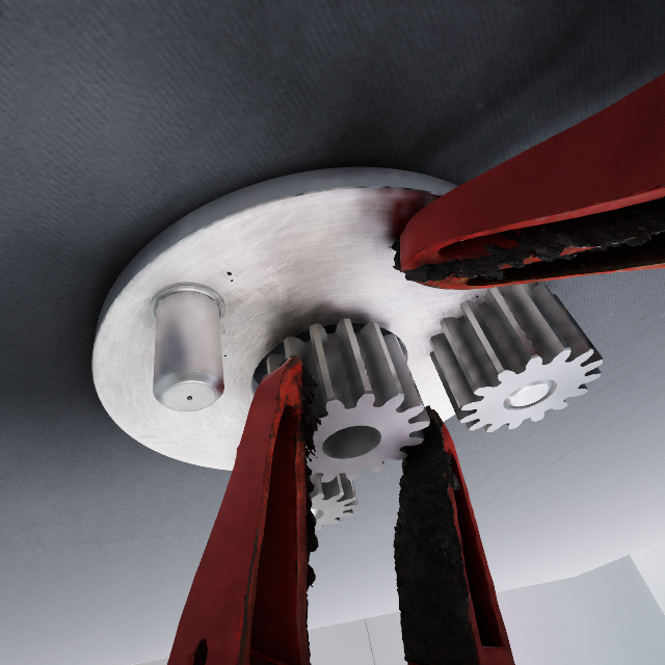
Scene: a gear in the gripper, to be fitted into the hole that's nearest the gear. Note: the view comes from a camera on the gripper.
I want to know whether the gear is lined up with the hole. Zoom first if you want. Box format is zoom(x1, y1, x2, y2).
zoom(180, 140, 510, 470)
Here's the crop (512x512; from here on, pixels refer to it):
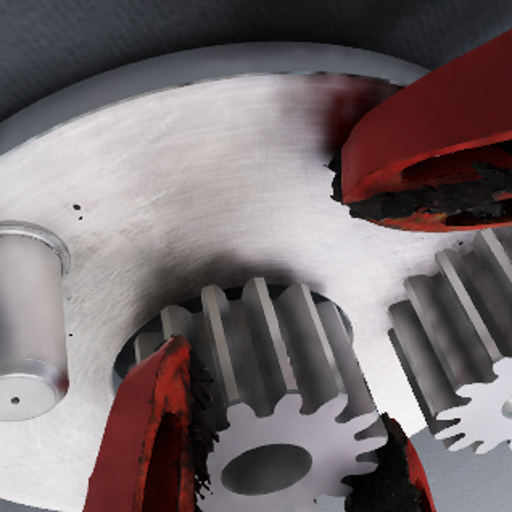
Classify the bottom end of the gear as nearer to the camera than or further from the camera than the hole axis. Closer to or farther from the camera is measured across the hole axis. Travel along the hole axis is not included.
Nearer
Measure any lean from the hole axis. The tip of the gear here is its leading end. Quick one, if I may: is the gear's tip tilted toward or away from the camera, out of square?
Away
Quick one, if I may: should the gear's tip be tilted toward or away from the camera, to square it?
Toward
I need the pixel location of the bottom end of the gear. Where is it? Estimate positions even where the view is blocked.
(238, 356)
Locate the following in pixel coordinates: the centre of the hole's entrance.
(234, 367)
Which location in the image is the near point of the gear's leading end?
(219, 280)
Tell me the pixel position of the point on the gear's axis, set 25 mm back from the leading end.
(266, 469)
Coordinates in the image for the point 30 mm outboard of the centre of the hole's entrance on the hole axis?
(269, 502)
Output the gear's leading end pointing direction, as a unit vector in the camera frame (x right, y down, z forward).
[-0.19, -0.70, 0.69]
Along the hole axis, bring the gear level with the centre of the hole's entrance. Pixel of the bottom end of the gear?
(234, 338)
